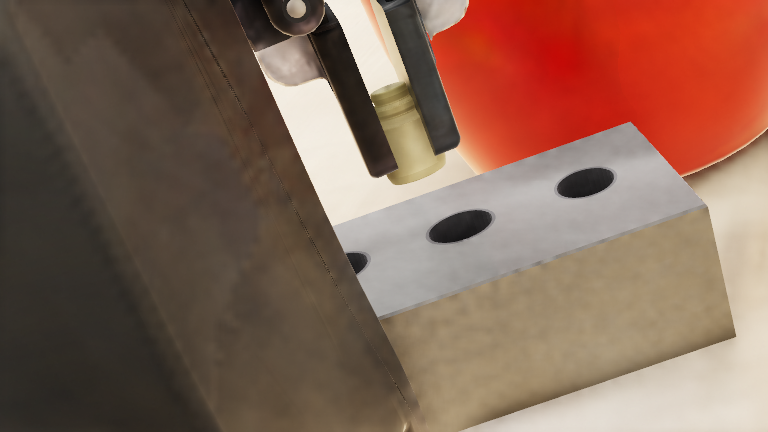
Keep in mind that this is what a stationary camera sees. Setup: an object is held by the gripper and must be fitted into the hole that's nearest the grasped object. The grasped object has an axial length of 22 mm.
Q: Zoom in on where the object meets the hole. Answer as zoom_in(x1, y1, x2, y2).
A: zoom_in(330, 50, 550, 270)
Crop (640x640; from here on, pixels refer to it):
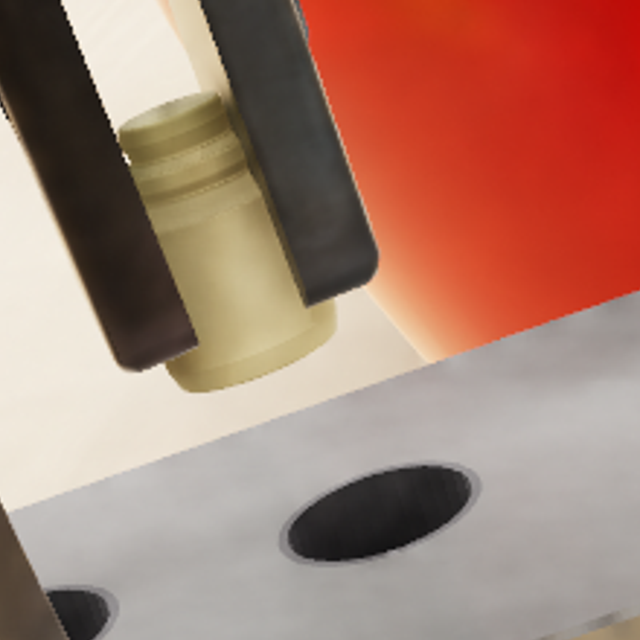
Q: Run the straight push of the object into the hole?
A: Not yet. Tilt the object's upper end 8° to the near side, pivoting on its lower end. Move the object 5.1 mm right and 7.5 mm to the near side. Then slide it straight in.
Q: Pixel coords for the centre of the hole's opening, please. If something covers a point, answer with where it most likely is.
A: (379, 512)
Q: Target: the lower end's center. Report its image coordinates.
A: (259, 362)
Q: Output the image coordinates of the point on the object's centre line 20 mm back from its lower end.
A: (174, 132)
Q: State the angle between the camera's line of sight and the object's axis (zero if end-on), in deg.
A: 74°
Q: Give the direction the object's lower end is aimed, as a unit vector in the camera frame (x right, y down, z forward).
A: [0.34, 0.89, 0.30]
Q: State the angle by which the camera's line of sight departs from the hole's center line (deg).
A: 62°
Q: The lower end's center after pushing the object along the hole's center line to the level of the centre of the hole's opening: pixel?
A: (305, 493)
